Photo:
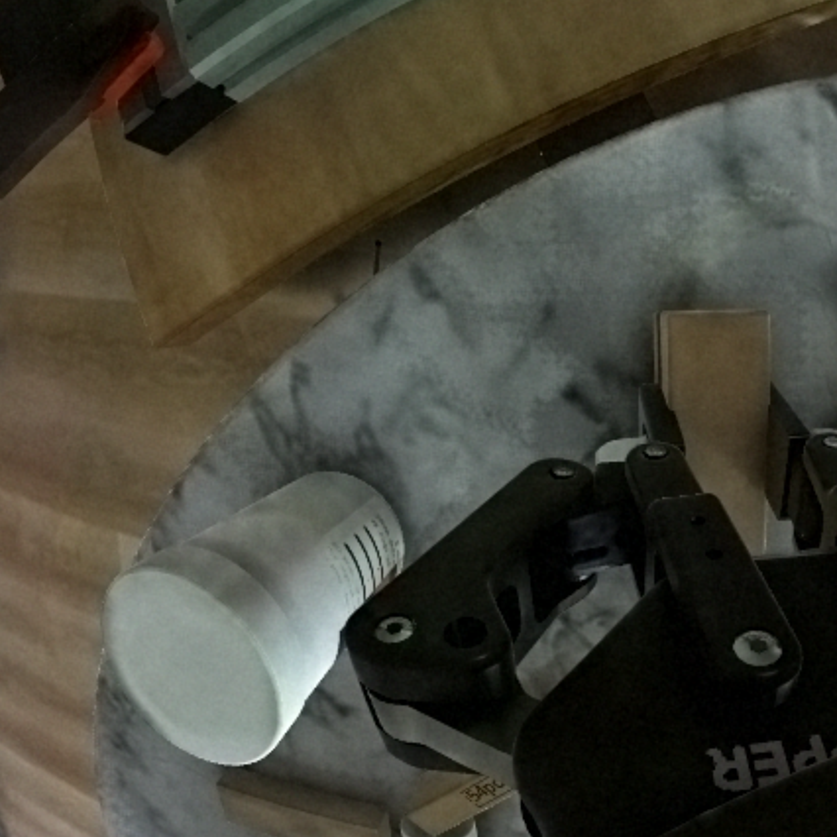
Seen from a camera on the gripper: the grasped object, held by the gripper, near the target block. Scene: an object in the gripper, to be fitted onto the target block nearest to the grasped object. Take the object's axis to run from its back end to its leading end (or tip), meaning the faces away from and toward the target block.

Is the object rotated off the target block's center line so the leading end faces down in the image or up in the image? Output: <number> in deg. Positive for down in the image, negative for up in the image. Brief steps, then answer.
Leading end at (709, 453)
10 mm back along its center line: (716, 463)
If it were straight, that would be at (715, 461)
The difference has a component of 2.3 px down in the image
At about 3.93 px/mm, that's 2.3 / 3.93 = 0.6 mm
Its back end leans asin(0.6 / 10) = 3° that way, so its leading end points up in the image
Answer: -3
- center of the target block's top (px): (703, 442)
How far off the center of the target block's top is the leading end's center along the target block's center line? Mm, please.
Hard to tell from nearly end-on: probably 6 to 25 mm. A look from the side would help.
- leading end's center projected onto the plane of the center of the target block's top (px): (702, 444)
